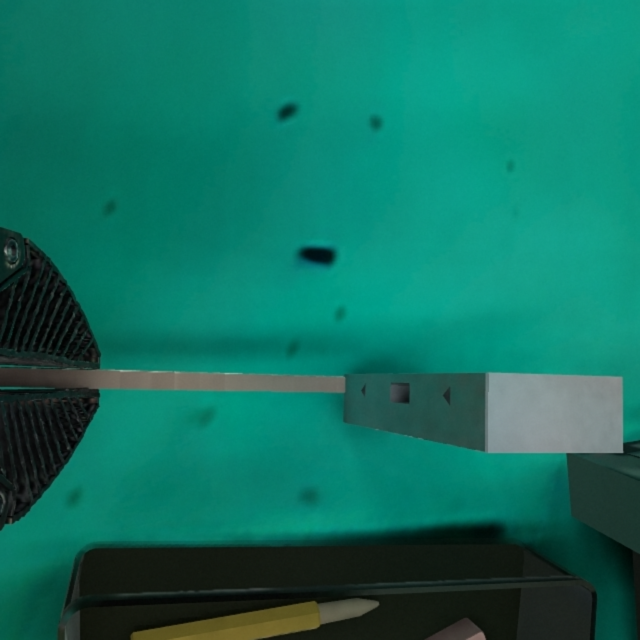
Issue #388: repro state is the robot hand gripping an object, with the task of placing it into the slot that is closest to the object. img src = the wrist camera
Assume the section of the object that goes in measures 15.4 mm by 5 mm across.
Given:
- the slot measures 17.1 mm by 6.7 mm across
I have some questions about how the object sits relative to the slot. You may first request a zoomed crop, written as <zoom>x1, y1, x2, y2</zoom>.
<zoom>170, 170, 520, 520</zoom>
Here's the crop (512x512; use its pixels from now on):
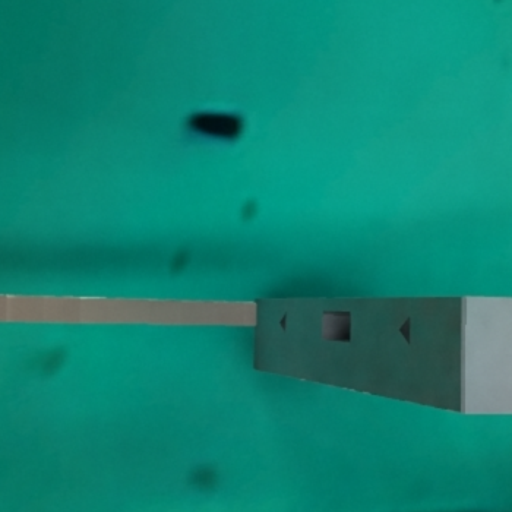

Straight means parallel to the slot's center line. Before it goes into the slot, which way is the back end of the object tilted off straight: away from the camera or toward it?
The back end is tilted 13° toward the camera.

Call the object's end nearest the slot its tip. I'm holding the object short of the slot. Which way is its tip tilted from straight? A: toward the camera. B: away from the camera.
B

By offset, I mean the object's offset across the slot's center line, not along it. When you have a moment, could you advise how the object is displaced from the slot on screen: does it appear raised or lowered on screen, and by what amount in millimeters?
Raised, 2 mm

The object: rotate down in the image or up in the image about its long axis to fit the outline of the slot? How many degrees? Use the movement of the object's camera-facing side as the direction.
0 deg
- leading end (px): (241, 313)
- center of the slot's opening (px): (335, 326)
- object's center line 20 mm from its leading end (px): (158, 311)
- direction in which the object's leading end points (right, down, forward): [0.88, 0.06, 0.47]
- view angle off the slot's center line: 68 deg
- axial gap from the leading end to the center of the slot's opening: 0.023 m
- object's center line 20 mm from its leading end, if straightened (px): (151, 310)
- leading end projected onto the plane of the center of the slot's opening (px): (340, 315)
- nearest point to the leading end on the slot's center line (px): (238, 323)
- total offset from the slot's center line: 0.003 m
